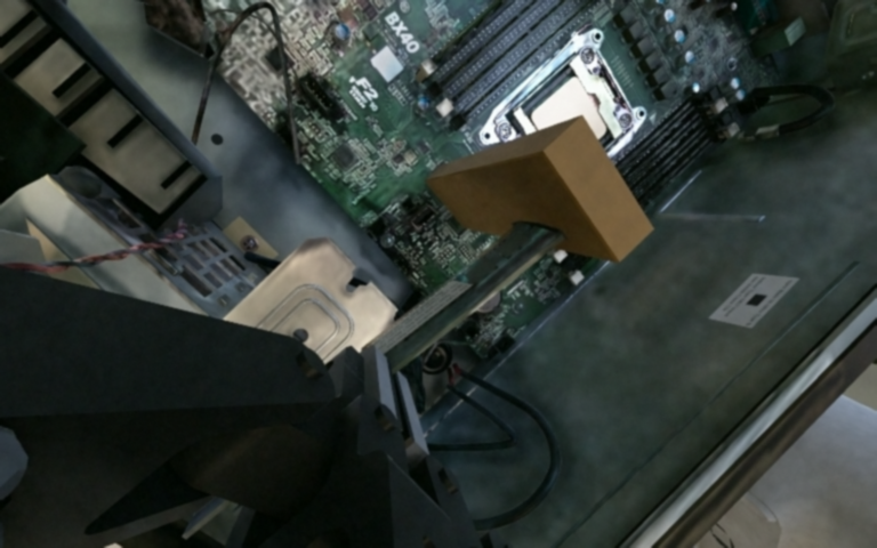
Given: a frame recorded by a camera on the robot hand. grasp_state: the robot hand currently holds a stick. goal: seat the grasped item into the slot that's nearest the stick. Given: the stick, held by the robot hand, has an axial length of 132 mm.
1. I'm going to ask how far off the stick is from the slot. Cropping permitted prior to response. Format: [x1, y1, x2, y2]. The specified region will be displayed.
[360, 140, 730, 510]
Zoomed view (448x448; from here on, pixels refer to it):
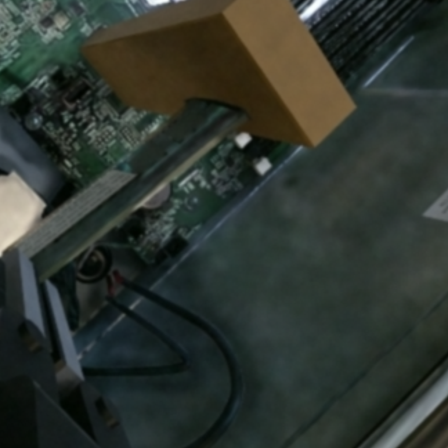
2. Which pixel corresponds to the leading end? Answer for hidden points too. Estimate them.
(217, 106)
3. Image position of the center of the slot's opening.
(213, 108)
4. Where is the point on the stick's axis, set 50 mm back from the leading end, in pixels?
(62, 230)
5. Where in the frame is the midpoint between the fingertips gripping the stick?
(1, 306)
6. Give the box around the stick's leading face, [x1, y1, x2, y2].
[193, 97, 248, 118]
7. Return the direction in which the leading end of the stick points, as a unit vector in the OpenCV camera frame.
[0.78, -0.62, -0.03]
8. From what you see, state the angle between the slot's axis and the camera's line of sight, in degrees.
72°
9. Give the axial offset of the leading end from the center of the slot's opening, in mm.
6.6 mm
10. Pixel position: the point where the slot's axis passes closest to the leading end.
(197, 123)
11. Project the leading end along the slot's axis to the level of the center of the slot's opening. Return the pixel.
(236, 89)
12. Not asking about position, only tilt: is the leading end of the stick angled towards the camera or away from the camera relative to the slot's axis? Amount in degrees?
Towards, 4°
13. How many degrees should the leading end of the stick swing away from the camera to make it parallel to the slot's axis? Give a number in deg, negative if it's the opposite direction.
4
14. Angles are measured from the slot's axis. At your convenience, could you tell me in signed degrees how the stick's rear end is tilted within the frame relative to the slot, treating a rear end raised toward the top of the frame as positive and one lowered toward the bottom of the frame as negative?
+5°
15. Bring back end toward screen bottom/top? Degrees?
Toward screen bottom, 5°
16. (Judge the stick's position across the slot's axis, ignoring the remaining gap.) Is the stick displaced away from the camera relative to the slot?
No
